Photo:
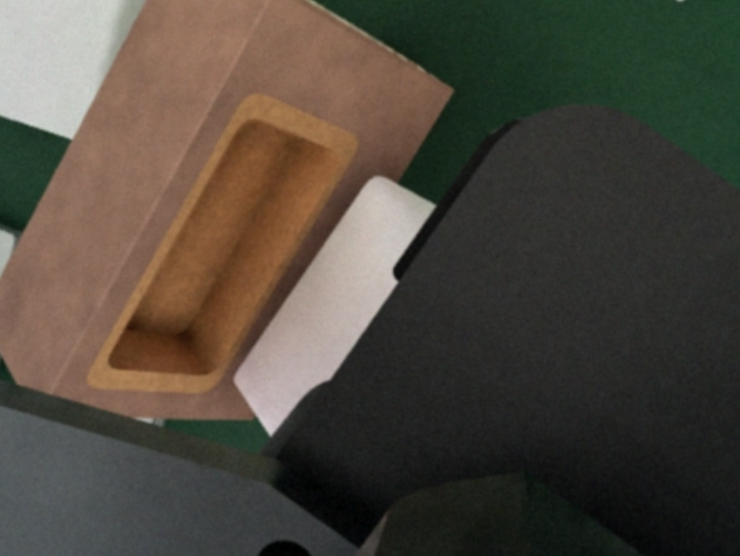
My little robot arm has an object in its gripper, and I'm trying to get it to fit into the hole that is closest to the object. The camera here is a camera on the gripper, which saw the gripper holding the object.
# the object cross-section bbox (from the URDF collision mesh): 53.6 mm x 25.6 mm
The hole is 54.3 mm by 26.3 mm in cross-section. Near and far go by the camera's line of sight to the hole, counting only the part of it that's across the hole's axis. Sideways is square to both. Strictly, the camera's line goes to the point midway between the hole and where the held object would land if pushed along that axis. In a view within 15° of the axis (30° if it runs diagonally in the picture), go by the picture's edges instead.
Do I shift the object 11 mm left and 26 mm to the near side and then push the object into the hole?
Not yet. Tilt the object's back end 3° right and 5° to the far side, pivoting on its leading end. Roll it 4° counterclockwise, as seen from its back end. Then make that move, and push it straight in.

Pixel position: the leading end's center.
x=341, y=294

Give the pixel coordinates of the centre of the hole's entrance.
x=228, y=257

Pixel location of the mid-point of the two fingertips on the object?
x=502, y=452

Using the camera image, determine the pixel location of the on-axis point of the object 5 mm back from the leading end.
x=353, y=307

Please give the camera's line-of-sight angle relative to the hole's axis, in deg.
46°

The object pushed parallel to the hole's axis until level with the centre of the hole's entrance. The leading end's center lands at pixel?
x=327, y=280
